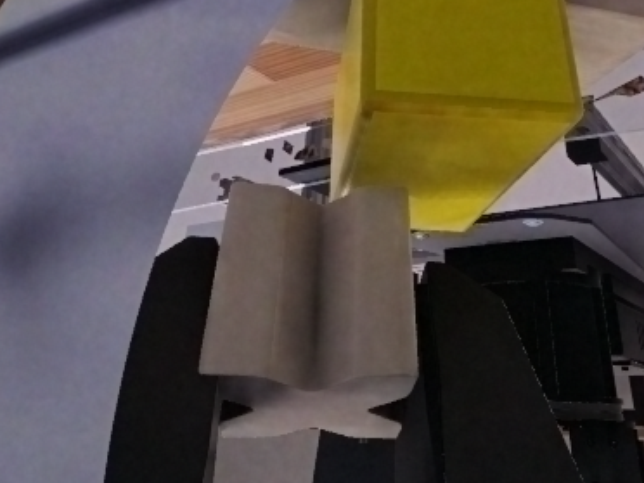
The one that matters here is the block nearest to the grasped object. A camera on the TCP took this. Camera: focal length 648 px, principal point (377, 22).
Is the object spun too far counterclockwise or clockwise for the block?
Counterclockwise

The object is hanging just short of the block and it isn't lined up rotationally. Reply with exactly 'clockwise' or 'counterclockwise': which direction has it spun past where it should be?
counterclockwise

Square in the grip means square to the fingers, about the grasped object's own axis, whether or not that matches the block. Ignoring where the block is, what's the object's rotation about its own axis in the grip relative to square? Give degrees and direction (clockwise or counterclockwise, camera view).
5° counterclockwise

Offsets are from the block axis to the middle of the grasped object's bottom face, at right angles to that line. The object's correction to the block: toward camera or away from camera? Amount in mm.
Away from camera, 3.5 mm.

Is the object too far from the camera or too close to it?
Too close to the camera, by 3.5 mm.

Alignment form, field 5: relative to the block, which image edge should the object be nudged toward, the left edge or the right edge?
Right edge

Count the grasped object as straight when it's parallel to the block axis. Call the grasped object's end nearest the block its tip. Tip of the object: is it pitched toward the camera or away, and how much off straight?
Away, 15°

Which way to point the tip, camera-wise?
Toward the camera.
